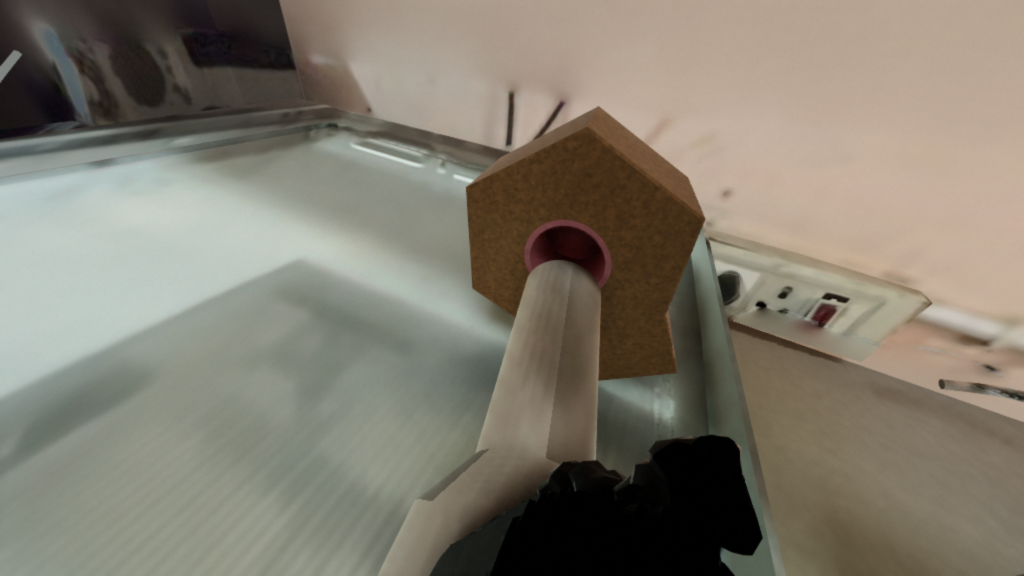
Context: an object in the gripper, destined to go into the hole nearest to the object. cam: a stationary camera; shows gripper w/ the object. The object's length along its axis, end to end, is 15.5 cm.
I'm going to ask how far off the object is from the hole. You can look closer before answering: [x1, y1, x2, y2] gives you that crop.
[320, 120, 730, 530]
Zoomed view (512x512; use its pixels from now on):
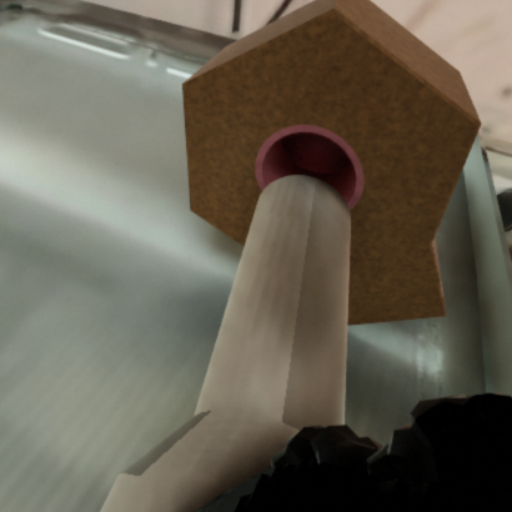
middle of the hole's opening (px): (308, 176)
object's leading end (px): (303, 216)
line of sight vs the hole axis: 32°
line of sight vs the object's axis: 35°
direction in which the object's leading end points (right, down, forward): [0.26, -0.55, 0.79]
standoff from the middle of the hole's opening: 15.5 mm
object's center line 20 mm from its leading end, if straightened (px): (278, 303)
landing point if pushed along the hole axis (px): (315, 171)
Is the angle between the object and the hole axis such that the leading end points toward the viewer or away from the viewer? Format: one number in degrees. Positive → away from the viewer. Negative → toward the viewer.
2
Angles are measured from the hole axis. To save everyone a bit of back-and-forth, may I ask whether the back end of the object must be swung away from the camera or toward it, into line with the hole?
Away
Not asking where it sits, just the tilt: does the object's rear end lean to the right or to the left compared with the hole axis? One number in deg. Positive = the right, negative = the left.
1
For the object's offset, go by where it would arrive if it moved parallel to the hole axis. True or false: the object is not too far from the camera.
True
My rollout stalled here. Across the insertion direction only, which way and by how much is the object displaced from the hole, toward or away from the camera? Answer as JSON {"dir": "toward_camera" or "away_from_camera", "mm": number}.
{"dir": "toward_camera", "mm": 1.7}
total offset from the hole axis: 2.0 mm
